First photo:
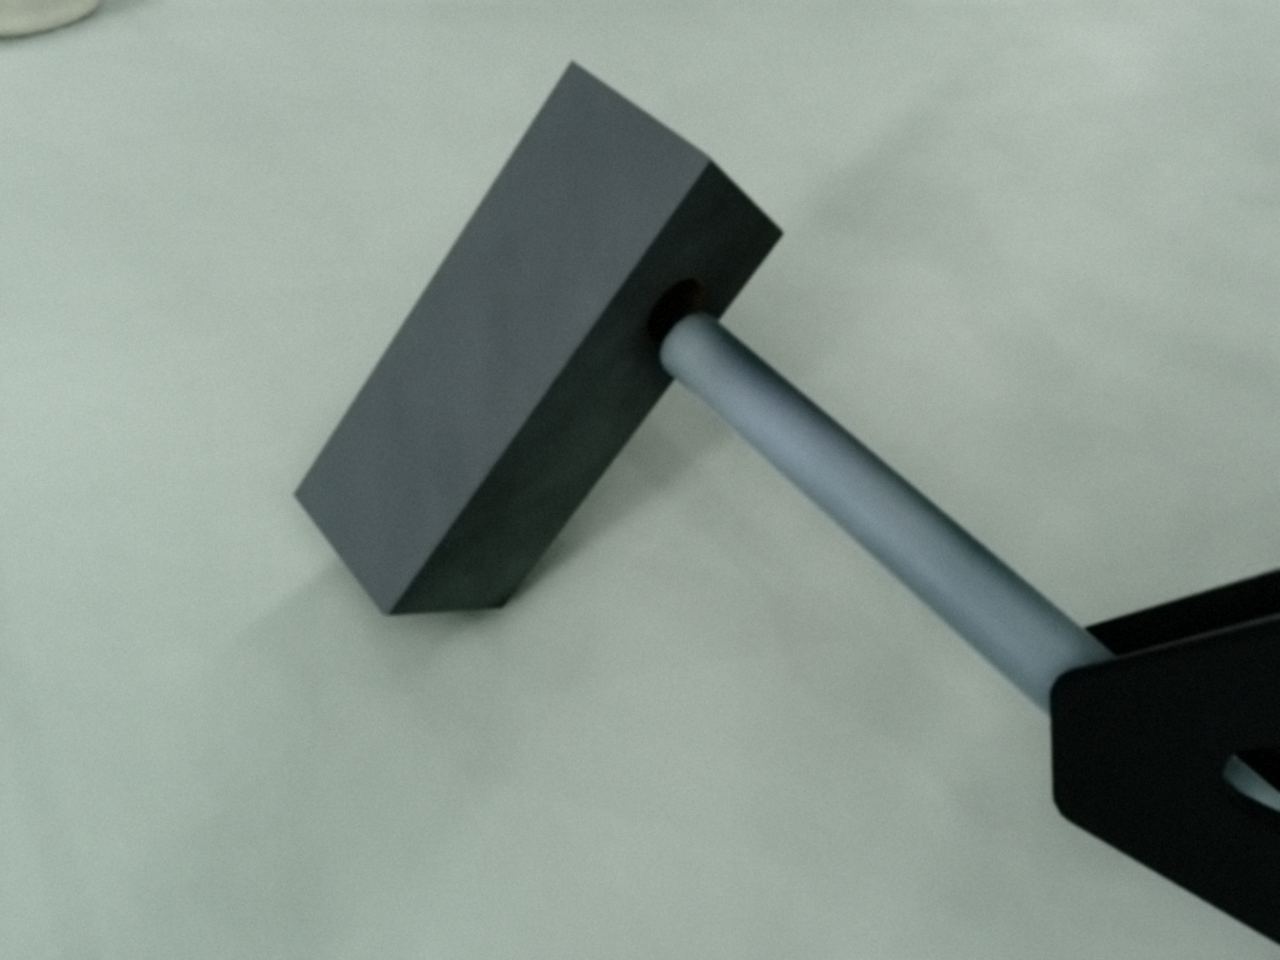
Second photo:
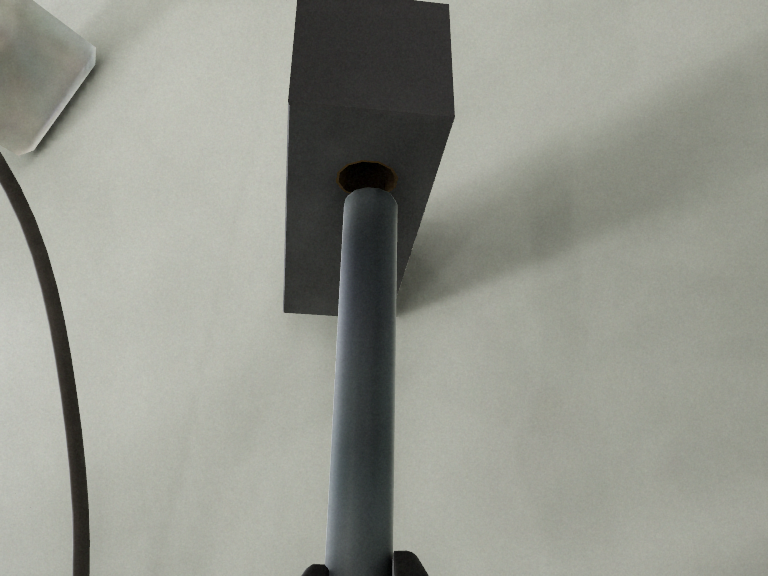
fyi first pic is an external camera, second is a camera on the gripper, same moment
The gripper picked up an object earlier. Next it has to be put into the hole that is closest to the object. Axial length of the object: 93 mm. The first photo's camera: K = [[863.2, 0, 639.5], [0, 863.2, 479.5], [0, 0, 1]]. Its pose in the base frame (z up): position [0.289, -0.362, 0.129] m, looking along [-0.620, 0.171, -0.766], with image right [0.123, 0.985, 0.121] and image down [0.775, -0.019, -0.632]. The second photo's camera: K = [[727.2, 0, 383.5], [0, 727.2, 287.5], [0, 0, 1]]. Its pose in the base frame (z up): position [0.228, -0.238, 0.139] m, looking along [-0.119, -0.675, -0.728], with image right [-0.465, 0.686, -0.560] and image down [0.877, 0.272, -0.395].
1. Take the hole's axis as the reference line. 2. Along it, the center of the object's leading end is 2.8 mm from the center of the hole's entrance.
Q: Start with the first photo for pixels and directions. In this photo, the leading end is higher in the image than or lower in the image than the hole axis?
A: Lower

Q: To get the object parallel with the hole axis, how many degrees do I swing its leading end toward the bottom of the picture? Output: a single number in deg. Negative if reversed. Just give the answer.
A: +1

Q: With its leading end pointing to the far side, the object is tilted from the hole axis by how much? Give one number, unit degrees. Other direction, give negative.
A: +1

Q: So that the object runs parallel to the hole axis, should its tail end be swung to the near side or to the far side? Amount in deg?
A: Far side, 1 deg

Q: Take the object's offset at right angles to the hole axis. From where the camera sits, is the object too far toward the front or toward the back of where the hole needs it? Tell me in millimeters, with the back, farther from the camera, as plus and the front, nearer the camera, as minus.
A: +1 mm

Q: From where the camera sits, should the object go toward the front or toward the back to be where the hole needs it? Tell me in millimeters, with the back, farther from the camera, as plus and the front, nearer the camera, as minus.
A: -1 mm
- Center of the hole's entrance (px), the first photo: [675, 311]
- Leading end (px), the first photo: [682, 336]
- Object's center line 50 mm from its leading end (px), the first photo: [963, 583]
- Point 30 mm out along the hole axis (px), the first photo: [833, 442]
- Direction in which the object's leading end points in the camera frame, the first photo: [-0.63, -0.64, 0.43]
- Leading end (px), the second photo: [370, 199]
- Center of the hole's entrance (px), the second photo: [367, 179]
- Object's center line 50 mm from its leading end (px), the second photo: [361, 470]
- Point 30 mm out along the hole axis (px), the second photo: [363, 327]
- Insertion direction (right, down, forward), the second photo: [0.01, -0.88, 0.47]
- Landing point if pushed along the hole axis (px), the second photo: [371, 187]
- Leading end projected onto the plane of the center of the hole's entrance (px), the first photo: [669, 325]

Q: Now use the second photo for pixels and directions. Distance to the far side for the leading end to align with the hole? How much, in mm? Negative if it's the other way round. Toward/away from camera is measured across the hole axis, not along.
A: -2

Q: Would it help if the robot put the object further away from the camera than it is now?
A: No
